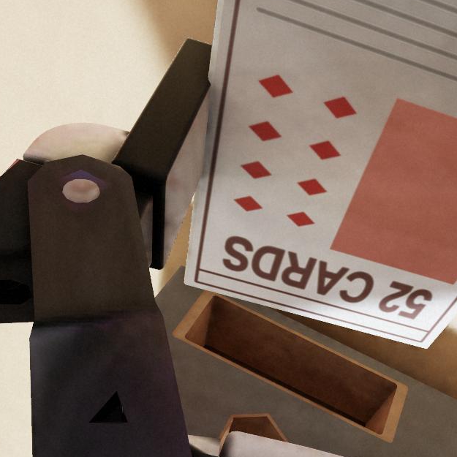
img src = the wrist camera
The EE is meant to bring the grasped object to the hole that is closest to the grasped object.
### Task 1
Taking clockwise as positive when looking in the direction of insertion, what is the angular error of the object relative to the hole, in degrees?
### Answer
-14.3°
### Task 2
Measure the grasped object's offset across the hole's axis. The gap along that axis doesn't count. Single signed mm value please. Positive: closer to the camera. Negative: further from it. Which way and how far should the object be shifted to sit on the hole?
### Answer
3
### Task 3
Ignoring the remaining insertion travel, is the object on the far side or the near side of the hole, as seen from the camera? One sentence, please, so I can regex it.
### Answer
It is on the far side.
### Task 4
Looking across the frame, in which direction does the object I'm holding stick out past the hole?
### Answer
To the left.
